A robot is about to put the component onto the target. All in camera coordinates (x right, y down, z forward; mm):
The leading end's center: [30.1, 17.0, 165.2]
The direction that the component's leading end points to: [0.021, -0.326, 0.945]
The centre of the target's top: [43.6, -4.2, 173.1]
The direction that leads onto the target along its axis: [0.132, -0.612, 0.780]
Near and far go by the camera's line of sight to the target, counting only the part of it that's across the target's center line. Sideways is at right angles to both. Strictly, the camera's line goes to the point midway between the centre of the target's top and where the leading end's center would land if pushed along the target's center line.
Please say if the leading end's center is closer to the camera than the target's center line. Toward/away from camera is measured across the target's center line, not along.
no

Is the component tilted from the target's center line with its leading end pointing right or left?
left

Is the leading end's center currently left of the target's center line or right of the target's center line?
left

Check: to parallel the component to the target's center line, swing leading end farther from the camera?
no
